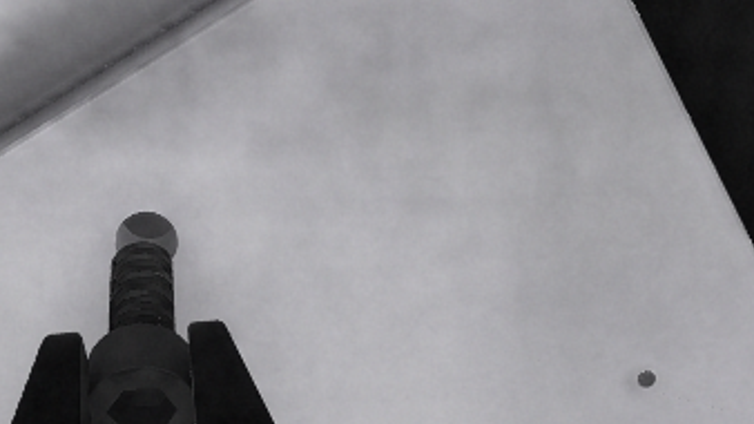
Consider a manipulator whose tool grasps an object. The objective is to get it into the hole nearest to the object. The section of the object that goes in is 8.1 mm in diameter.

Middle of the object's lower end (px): (141, 265)
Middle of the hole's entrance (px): (146, 241)
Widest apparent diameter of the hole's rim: 61 px
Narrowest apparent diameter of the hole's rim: 57 px
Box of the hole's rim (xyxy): [115, 212, 176, 270]
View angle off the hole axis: 20°
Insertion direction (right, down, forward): [0.01, -0.30, 0.95]
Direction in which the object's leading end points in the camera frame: [-0.03, -0.53, 0.85]
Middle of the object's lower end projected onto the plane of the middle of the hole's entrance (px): (145, 227)

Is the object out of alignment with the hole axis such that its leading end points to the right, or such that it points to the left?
Left

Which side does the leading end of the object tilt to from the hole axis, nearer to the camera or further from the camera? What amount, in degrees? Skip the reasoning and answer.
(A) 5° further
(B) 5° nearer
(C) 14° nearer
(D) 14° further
C

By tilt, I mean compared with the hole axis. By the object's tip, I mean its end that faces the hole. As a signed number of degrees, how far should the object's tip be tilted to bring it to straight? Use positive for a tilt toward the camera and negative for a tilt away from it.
-14°

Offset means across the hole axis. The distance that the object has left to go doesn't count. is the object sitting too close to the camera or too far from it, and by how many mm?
too close to the camera, 2.2 mm

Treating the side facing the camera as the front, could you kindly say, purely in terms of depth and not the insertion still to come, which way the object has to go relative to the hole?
Toward the back
